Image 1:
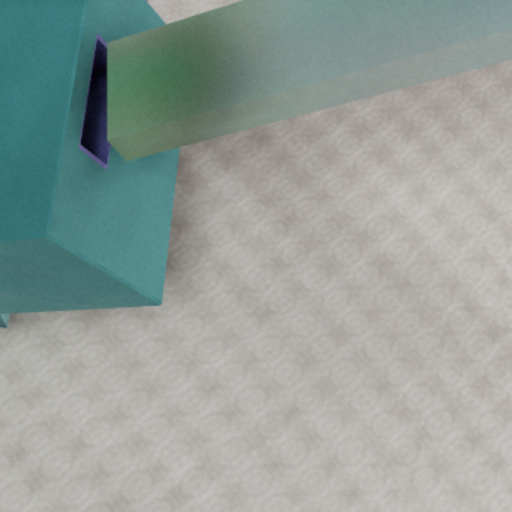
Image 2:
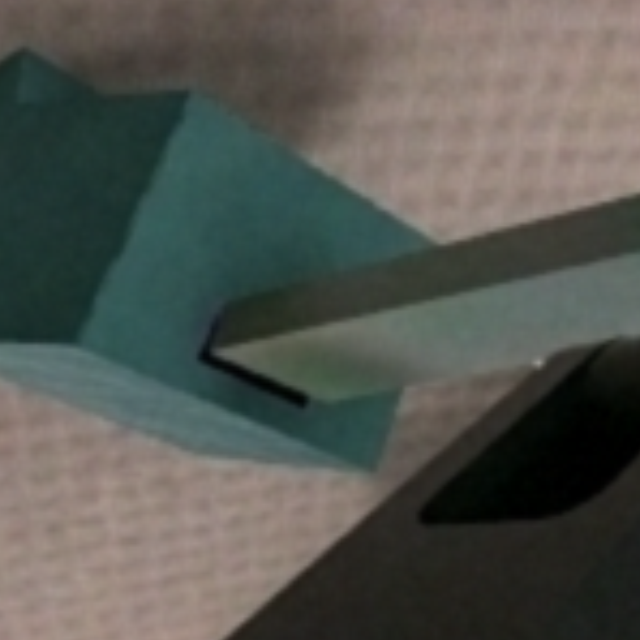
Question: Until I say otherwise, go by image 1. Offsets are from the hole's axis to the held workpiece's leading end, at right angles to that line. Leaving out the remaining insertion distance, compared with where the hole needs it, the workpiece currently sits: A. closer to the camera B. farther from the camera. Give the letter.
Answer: B
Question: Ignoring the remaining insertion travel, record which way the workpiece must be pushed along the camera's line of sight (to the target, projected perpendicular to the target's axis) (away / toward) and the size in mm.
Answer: Toward, 0.7 mm
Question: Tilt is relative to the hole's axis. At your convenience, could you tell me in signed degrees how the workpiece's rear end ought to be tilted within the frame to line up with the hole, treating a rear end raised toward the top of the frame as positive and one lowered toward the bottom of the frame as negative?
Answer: -4°
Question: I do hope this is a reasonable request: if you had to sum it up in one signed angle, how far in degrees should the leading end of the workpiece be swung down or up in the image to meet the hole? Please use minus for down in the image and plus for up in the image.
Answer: +4°
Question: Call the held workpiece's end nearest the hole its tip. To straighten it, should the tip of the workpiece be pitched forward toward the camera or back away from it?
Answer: The tip should be pitched back away from the camera.
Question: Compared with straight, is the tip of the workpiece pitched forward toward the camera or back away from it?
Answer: The tip is pitched forward toward the camera.
